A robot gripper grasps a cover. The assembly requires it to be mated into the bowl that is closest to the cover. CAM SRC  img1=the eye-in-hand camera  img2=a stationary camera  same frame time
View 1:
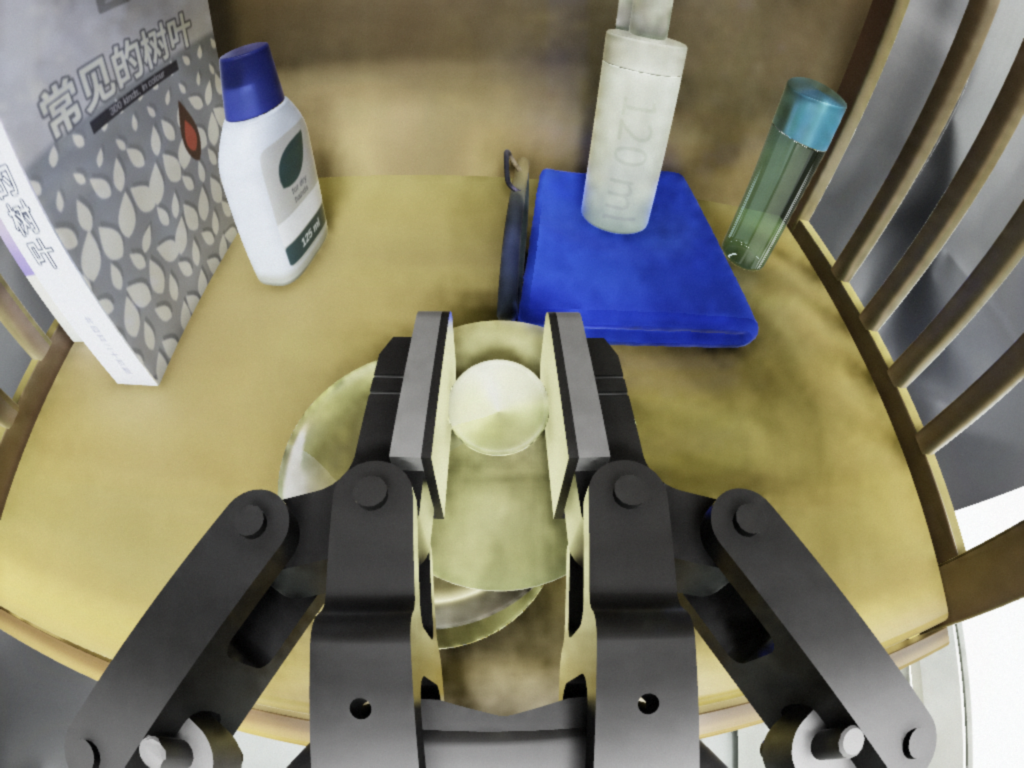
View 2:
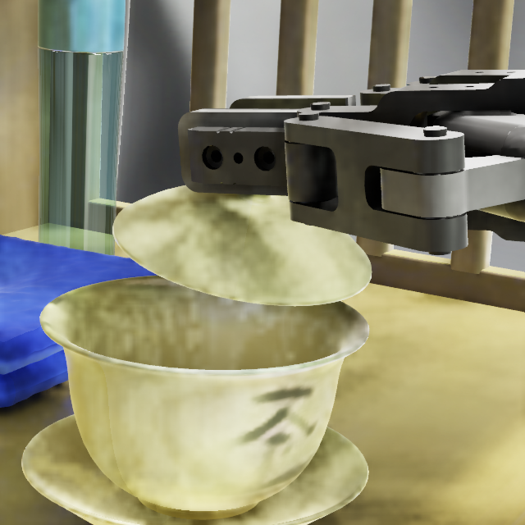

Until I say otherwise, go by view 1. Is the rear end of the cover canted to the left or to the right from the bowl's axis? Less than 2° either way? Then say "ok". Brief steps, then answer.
Lower end at [499, 445]
20 mm back along its center line: [498, 419]
If it were straight, that would be at [503, 404]
The difference has a component of 6.8 px to the left
At about 4.49 px/mm, that's 6.8 / 4.49 = 1.5 mm
Its rear end leans asin(1.5 / 20) = 4° that way, so its lower end points to the right
So: left
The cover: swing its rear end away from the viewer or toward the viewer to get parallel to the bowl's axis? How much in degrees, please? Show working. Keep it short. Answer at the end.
Lower end at [499, 445]
20 mm back along its center line: [498, 419]
If it were straight, that would be at [503, 404]
The difference has a component of 14.2 px toward the viewer
At about 3.86 px/mm, that's 14.2 / 3.86 = 3.7 mm
Its rear end leans asin(3.7 / 20) = 11° that way, so its lower end points away from the viewer
So: 11° away
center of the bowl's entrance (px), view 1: [421, 472]
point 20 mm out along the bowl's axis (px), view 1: [414, 440]
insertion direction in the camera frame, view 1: [-0.08, 0.57, 0.82]
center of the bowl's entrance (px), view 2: [204, 319]
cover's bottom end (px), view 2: [242, 248]
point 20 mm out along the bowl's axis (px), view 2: [207, 248]
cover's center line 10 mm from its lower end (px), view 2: [249, 216]
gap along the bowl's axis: 15.9 mm
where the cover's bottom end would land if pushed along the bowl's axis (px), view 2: [240, 302]
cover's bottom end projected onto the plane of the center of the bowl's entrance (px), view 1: [496, 470]
